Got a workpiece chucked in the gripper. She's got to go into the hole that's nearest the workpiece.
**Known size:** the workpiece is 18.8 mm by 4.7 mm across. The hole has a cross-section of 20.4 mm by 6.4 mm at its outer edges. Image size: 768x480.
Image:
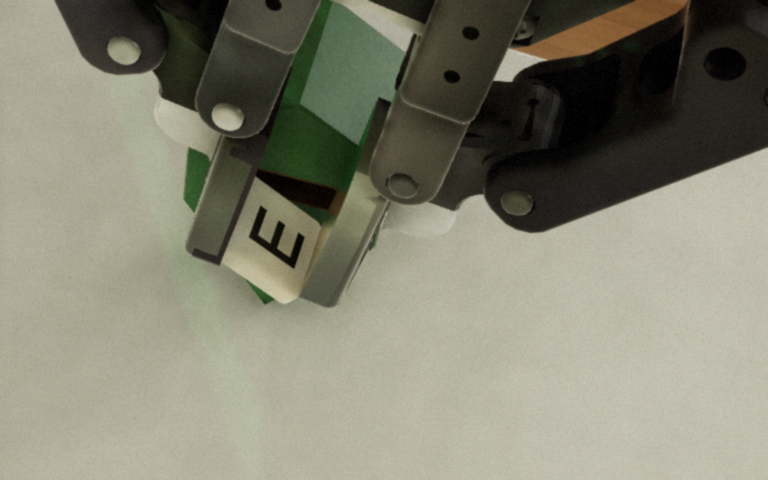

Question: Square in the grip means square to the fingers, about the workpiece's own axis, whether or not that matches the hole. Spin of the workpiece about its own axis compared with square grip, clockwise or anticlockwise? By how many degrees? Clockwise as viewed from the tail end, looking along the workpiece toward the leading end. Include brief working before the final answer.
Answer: Across its leading end, its midline runs from (242, 174) to (317, 228)
Square in the fingers, that would run from (234, 184) to (325, 219)
So it's rolled about 23° clockwise
Answer: clockwise, 23°
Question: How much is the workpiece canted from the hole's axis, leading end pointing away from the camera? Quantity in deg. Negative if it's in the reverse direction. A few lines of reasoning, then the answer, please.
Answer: If it were straight, the workpiece would be seen about 49° from end-on
It's seen about 51° from end-on
Its tail end leans 51 - 49 = 2° further from the camera, so its leading end points nearer to the camera
Answer: -2
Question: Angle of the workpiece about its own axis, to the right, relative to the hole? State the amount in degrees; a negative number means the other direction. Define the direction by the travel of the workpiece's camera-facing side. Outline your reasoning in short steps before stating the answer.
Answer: Across its leading end, its midline runs from (242, 174) to (317, 228)
Matched to the hole, that would run from (233, 189) to (327, 214)
So it's rolled about 32° to the right
Answer: 32
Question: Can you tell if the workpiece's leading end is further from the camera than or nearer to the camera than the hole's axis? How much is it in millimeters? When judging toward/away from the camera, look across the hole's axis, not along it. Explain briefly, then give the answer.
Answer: Leading end at (280, 201), hole at (284, 187)
Gap along the axis ≈ 3.9 mm
Pushed straight in, it lands at (285, 187)
Its miss has a component of 0.5 px nearer to the camera
Scale that way ≈ 3.39 px/mm
Offset = 0.5 / 3.39 = 0.1 mm
Answer: nearer, 0.1 mm
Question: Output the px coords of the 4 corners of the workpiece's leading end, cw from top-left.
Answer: (235, 179), (249, 169), (324, 224), (309, 233)
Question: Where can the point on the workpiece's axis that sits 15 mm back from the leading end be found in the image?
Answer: (259, 261)
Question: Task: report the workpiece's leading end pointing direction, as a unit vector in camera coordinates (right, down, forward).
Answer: [0.21, -0.75, 0.63]
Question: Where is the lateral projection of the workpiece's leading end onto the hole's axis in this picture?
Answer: (280, 202)
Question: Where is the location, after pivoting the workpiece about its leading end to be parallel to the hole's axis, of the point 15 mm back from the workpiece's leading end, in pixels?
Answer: (261, 260)
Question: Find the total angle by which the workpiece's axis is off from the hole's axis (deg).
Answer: 2°
